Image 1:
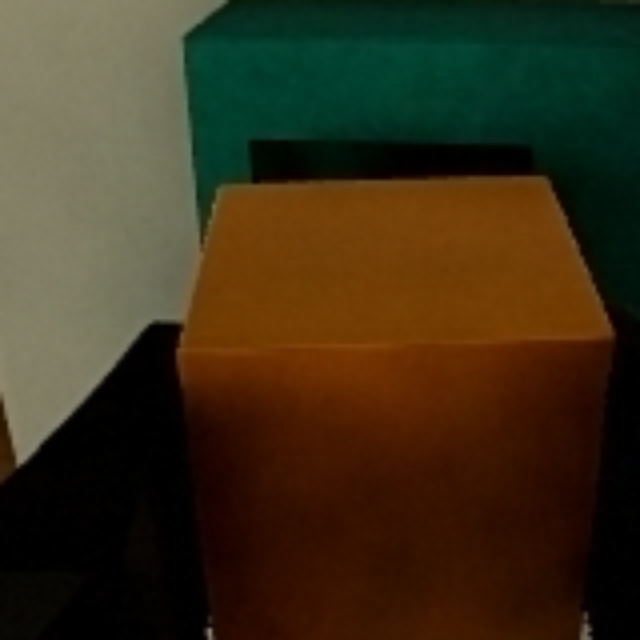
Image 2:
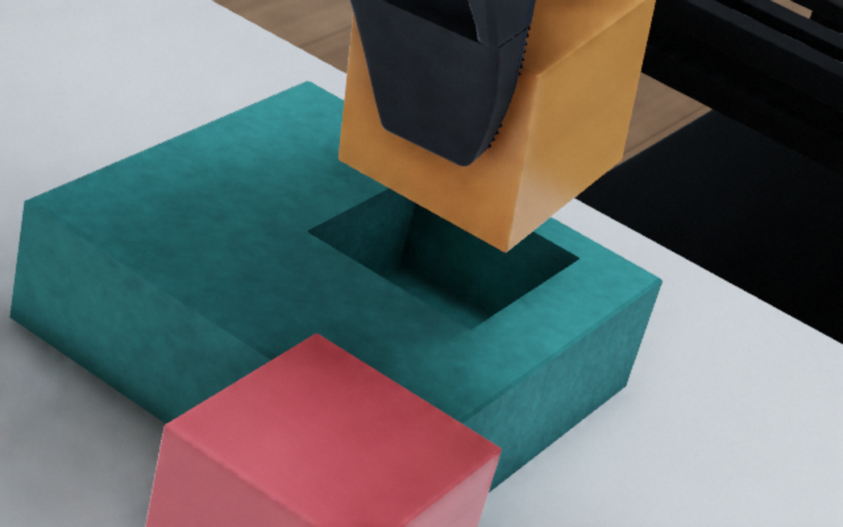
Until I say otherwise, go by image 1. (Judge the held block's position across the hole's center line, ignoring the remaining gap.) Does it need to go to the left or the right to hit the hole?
left
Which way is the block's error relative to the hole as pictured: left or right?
Right
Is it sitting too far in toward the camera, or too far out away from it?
Too far in toward the camera
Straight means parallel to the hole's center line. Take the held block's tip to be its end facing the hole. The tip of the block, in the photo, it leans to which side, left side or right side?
left
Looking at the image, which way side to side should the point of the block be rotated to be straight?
Right
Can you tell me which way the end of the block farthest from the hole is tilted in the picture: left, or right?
Right
